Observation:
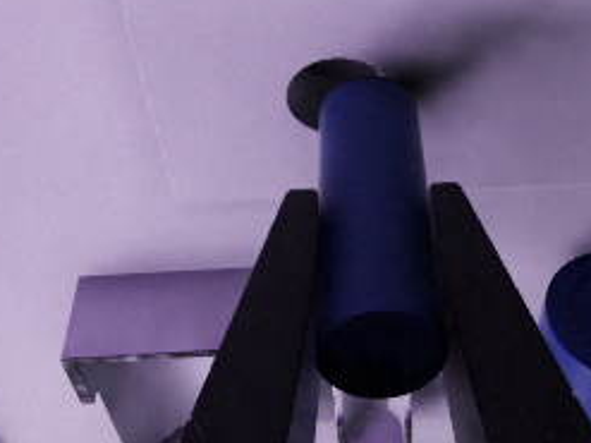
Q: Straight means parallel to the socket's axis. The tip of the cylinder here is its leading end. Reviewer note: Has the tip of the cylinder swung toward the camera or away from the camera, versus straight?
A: The tip has swung 9° away from the camera.

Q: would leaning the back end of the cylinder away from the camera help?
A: yes

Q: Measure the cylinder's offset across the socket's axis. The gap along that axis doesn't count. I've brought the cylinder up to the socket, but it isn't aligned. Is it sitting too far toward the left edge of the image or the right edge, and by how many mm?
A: The right edge, 4.7 mm

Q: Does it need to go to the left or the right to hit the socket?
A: left

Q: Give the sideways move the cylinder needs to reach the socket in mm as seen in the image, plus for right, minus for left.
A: -4.7 mm
